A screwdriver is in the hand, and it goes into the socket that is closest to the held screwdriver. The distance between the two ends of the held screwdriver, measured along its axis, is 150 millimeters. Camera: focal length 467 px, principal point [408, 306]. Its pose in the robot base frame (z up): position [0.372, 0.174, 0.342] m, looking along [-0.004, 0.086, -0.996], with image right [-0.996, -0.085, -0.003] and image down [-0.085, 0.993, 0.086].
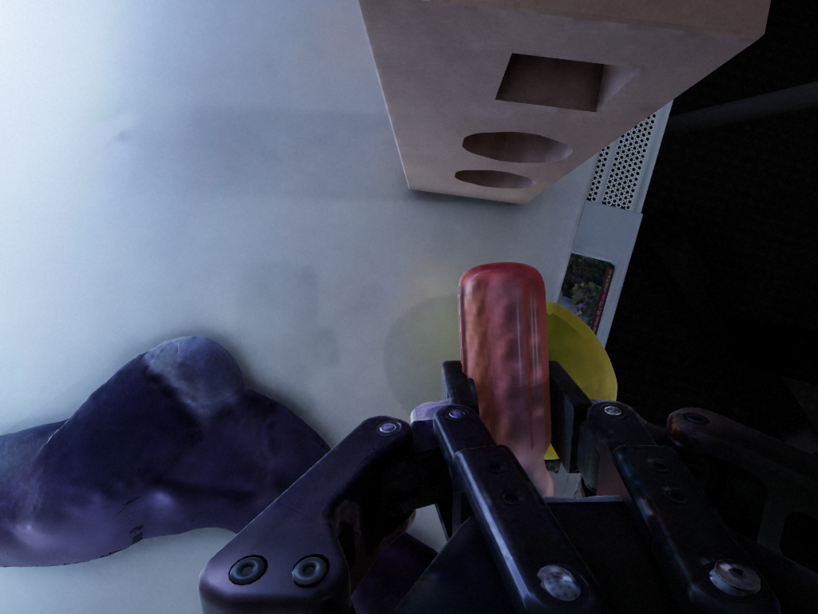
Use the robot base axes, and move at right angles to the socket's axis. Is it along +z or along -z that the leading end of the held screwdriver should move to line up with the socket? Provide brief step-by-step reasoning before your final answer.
Move right ≈ -0.3 mm, along [-0.98, 0.05, 0.18]
Move farther from the camera ≈ -7.7 mm, along [-0.18, 0.01, -0.98]
z: -0.3 × 0.18 + -7.7 × -0.98 = 7.5 mm
=> +z
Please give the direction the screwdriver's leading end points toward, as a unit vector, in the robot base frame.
[0.13, -0.99, -0.07]
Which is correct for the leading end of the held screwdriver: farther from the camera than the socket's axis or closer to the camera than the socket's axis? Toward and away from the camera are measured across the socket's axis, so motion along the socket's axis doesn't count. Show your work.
Leading end at [498, 262], socket at [515, 149]
Gap along the axis ≈ 35.2 mm
Pushed straight in, it lands at [515, 155]
Its miss has a component of 6.5 px farther from the camera
Scale that way ≈ 0.84 px/mm
Offset = 6.5 / 0.84 = 7.7 mm
=> farther
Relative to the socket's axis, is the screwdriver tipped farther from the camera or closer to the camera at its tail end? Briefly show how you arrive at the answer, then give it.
If it were straight, the screwdriver would be seen about 88° from end-on
It's seen about 86° from end-on
Its tail end leans 88 - 86 = 2° closer to the camera, so its leading end points farther from the camera
=> closer
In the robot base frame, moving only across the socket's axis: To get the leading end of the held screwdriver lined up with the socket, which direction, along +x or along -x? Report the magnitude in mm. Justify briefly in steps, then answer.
Move right ≈ -0.3 mm, along [-0.98, 0.05, 0.18]
Move farther from the camera ≈ -7.7 mm, along [-0.18, 0.01, -0.98]
x: -0.3 × -0.98 + -7.7 × -0.18 = 1.7 mm
=> 1.7 mm +x
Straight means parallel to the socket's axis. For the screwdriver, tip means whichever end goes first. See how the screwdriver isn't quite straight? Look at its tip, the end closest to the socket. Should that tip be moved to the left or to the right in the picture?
Right
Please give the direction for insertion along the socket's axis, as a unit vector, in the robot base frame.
[-0.05, -1.00, 0.00]
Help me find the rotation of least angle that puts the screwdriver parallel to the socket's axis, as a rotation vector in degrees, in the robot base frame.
[-4, 0, -11]
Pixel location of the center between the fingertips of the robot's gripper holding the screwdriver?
[498, 384]
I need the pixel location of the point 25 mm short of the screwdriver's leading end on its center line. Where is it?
[502, 337]
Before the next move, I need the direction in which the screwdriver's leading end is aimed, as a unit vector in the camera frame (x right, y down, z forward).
[-0.05, -1.00, -0.01]
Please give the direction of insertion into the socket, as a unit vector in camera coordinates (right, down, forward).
[0.14, -0.99, -0.09]
